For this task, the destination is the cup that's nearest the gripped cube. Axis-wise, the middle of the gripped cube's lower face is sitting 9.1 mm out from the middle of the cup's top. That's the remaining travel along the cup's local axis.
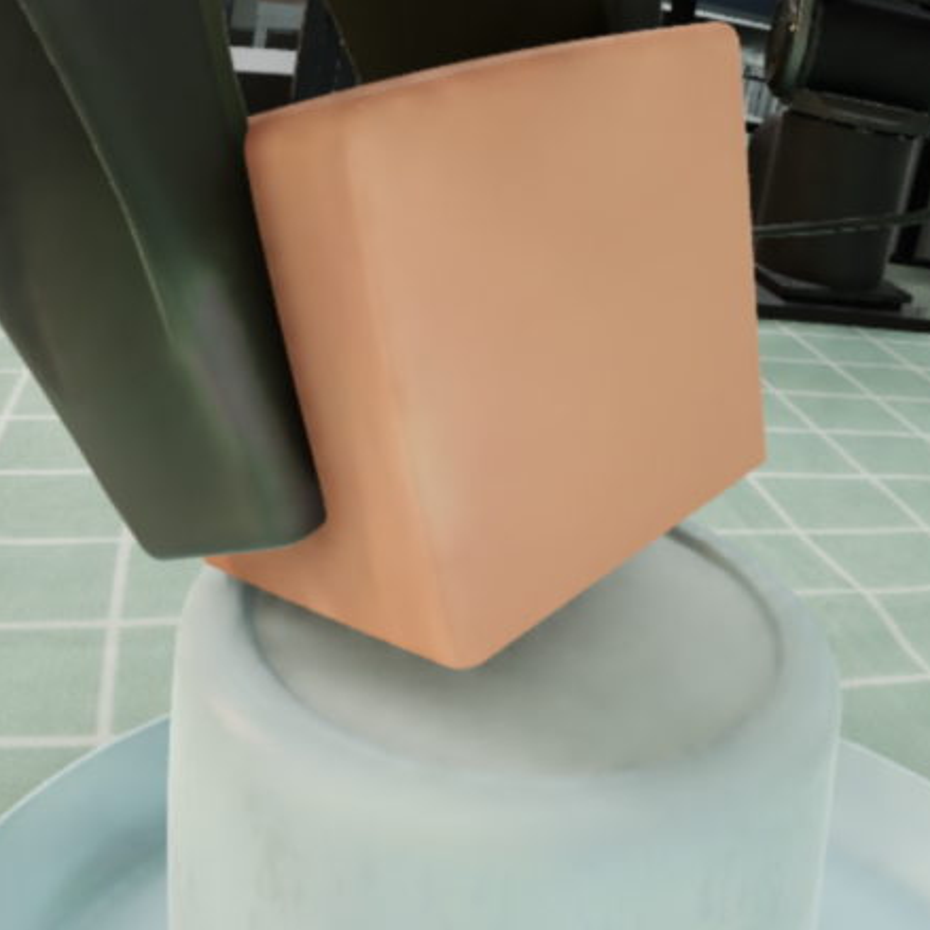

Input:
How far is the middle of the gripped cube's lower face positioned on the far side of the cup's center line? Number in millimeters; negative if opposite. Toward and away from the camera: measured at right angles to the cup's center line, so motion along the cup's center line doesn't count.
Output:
-0.1
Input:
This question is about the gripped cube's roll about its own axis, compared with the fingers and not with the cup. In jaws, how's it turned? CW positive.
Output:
+5°
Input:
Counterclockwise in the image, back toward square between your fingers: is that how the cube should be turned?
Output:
Yes
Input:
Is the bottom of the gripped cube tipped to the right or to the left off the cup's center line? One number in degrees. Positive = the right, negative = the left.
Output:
17
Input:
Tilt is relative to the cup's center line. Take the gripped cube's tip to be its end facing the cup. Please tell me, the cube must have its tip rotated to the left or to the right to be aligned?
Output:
To the left.
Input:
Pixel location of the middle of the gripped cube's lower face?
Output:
(480, 505)
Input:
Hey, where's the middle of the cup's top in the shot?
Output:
(514, 609)
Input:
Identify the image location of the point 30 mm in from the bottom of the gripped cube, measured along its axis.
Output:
(414, 121)
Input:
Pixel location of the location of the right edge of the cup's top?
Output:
(834, 639)
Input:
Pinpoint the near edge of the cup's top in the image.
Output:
(505, 839)
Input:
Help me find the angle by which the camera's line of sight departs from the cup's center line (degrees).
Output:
59°
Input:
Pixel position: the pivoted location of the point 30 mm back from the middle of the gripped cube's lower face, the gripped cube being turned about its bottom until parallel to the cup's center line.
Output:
(535, 121)
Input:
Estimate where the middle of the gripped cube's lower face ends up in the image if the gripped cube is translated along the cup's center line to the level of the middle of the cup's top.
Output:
(471, 605)
